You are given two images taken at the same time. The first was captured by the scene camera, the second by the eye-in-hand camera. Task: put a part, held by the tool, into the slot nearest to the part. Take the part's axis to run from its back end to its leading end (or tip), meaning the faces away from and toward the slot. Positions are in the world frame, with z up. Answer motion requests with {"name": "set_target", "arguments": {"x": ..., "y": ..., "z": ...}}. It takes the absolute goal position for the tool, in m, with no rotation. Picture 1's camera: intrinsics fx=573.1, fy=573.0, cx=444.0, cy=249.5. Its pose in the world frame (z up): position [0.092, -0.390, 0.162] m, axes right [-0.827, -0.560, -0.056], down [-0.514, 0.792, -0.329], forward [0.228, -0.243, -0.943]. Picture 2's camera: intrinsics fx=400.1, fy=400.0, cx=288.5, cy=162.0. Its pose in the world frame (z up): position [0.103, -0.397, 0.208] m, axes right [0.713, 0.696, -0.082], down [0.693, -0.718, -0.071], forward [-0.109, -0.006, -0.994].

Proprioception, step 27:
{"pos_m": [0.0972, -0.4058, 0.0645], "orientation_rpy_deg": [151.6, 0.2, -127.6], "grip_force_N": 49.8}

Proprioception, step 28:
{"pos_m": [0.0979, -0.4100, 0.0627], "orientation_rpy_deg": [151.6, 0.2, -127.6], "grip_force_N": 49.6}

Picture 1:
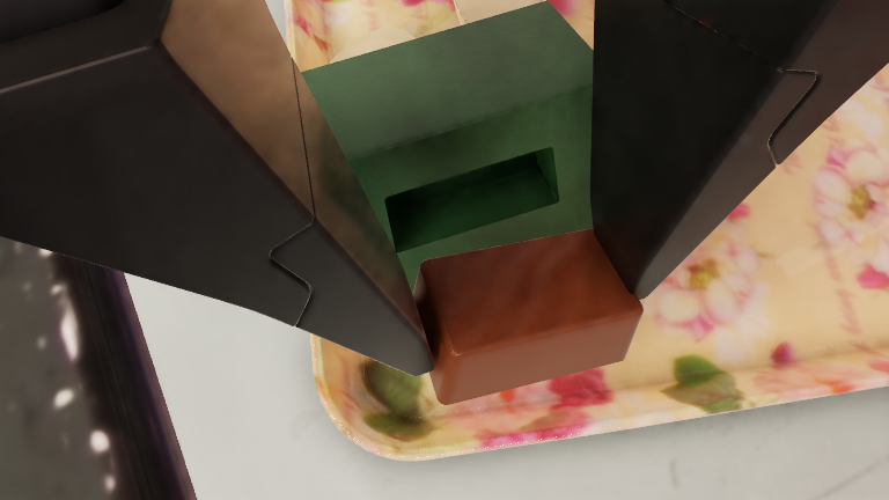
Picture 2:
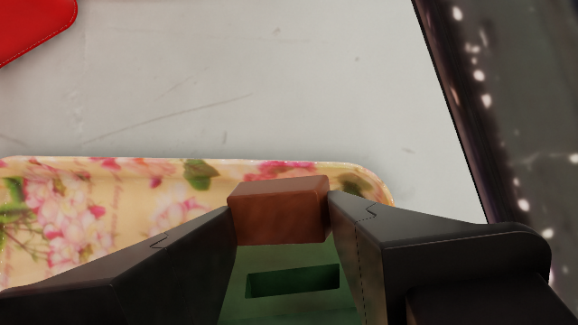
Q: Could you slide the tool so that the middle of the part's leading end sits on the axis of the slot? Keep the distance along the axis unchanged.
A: {"name": "set_target", "arguments": {"x": 0.0978, "y": -0.4100, "z": 0.0624}}
